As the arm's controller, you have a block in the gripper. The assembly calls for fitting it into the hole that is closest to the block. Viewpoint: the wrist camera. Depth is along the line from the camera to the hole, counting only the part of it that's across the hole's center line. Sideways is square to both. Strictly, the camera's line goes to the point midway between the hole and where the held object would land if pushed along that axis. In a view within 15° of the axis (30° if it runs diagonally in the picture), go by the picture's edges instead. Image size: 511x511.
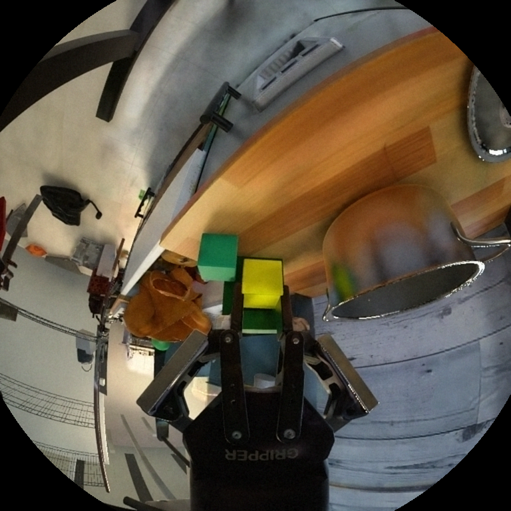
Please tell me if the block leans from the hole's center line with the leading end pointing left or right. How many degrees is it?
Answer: 4.8° right

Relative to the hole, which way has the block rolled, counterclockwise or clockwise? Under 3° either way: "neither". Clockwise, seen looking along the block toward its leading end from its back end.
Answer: neither

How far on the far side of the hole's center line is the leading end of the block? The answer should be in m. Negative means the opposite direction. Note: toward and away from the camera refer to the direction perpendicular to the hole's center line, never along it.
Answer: -0.001

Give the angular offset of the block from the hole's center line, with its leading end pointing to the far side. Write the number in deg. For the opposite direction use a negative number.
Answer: -4.5

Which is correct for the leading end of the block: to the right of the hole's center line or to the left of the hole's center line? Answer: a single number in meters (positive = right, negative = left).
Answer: 0.000
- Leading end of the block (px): (259,292)
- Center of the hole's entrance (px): (258,294)
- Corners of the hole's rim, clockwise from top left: (241,277), (275,278), (276,311), (240,310)
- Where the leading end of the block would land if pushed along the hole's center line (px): (258,294)
